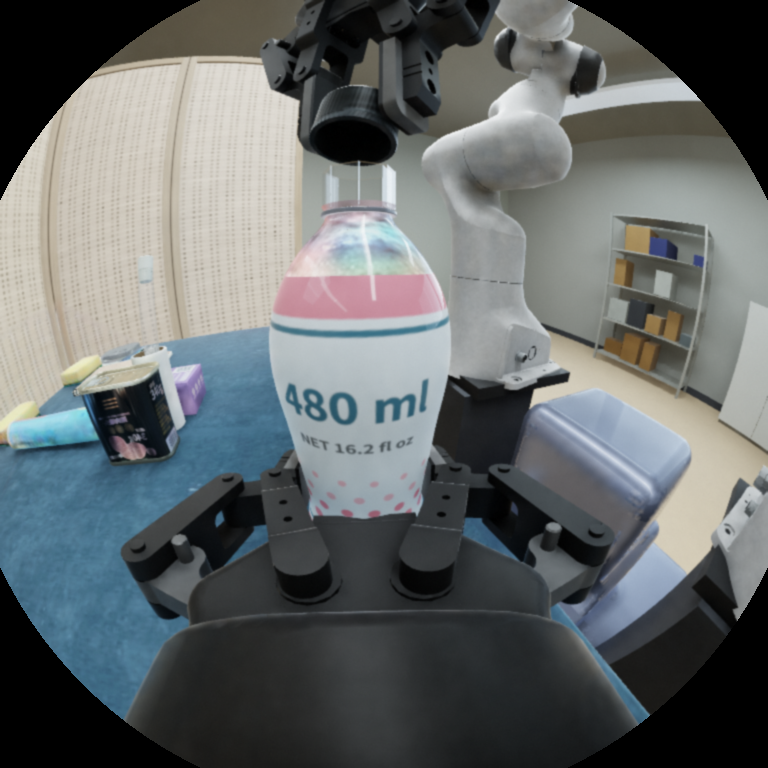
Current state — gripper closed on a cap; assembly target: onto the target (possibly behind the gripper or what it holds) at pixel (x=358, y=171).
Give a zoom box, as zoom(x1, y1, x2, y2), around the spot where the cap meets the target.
zoom(280, 80, 430, 230)
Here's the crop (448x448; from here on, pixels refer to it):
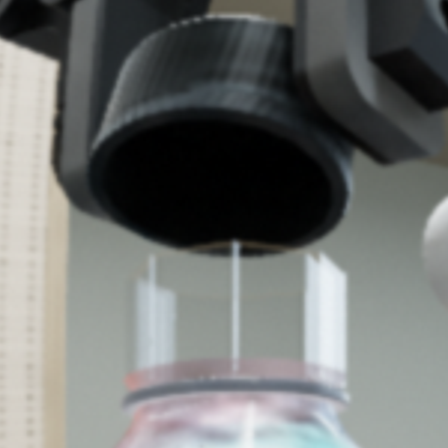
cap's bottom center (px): [216, 190]
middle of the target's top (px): [235, 273]
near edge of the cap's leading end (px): [223, 109]
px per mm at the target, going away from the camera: 2.3
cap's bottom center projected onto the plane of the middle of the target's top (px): [215, 268]
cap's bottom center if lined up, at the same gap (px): [236, 197]
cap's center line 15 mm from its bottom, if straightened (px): [219, 89]
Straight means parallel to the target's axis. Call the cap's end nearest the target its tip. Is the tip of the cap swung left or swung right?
It's swung left.
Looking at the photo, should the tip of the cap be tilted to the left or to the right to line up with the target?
To the right.
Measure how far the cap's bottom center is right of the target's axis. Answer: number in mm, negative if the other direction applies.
-2.4
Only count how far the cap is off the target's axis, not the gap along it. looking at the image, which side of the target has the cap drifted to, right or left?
left
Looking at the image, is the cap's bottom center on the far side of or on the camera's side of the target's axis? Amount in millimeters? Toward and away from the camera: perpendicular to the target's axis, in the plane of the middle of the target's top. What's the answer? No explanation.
camera's side, 2.4 mm
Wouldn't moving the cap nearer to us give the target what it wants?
No
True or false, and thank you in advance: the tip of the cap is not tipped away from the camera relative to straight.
True
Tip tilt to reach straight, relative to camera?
16° away from the camera.
